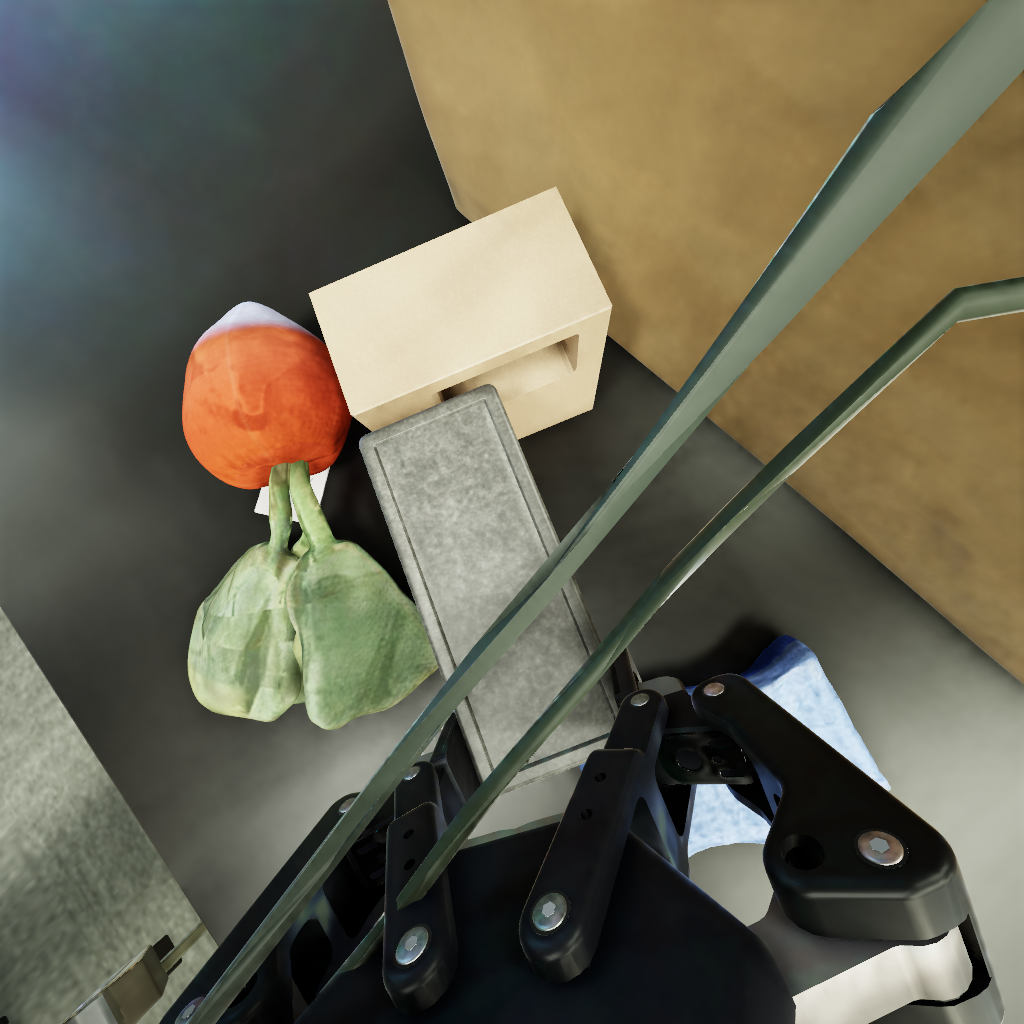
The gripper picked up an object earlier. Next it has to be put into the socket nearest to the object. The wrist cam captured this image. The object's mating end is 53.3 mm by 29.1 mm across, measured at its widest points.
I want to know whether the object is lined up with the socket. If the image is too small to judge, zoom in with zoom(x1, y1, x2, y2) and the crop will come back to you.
zoom(110, 230, 740, 860)
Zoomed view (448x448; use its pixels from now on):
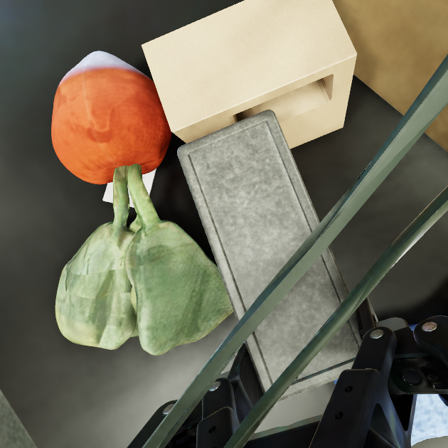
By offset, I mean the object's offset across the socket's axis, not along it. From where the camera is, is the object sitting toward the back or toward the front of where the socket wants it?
back
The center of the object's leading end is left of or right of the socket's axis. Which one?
left
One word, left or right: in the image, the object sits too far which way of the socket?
left
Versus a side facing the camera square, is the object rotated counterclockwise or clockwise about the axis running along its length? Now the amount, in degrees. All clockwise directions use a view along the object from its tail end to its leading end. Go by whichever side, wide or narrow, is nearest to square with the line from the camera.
7° counterclockwise
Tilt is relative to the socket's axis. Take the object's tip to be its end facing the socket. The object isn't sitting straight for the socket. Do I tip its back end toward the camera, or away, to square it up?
Toward
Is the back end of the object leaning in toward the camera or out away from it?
away
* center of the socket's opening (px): (283, 108)
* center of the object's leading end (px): (230, 135)
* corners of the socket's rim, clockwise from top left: (227, 117), (333, 73), (331, 101), (242, 138)
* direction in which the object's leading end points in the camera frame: [-0.37, -0.92, 0.14]
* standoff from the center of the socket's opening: 1.6 mm
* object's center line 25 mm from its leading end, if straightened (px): (246, 177)
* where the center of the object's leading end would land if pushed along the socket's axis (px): (229, 133)
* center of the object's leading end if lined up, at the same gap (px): (285, 111)
